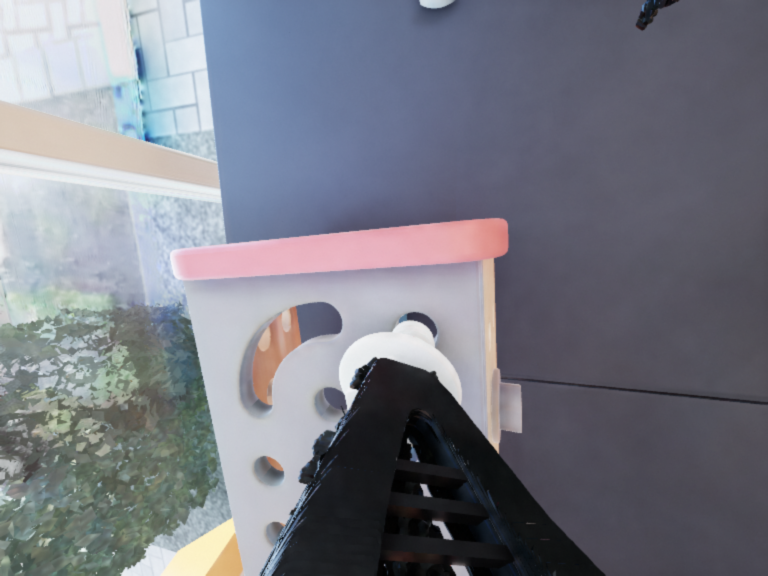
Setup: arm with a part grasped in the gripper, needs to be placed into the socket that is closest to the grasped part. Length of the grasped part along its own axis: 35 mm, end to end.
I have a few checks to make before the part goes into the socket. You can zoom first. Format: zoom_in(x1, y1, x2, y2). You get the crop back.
zoom_in(360, 280, 460, 380)
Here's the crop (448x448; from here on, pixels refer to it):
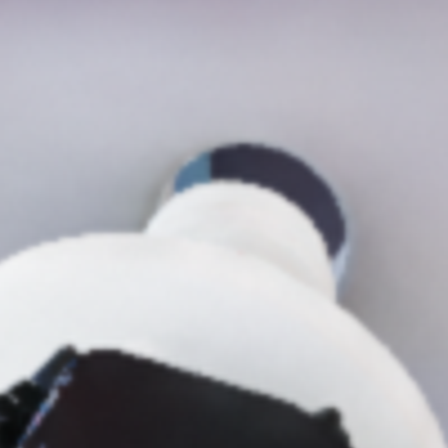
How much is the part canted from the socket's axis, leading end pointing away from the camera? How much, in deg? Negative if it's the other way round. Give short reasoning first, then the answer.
Leading end at (242, 249)
10 mm back along its center line: (214, 327)
If it were straight, that would be at (222, 298)
The difference has a component of 31.9 px away from the camera
At about 13.12 px/mm, that's 31.9 / 13.12 = 2.4 mm
Its back end leans asin(2.4 / 10) = 14° that way, so its leading end points towards the camera
Answer: -14
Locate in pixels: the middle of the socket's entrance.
(248, 239)
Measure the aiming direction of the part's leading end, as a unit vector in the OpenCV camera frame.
[0.28, -0.41, 0.87]
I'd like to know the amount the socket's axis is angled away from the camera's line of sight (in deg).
21
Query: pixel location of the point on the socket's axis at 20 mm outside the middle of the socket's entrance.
(207, 343)
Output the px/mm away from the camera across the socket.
11.8
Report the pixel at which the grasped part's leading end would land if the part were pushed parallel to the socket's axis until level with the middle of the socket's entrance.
(247, 236)
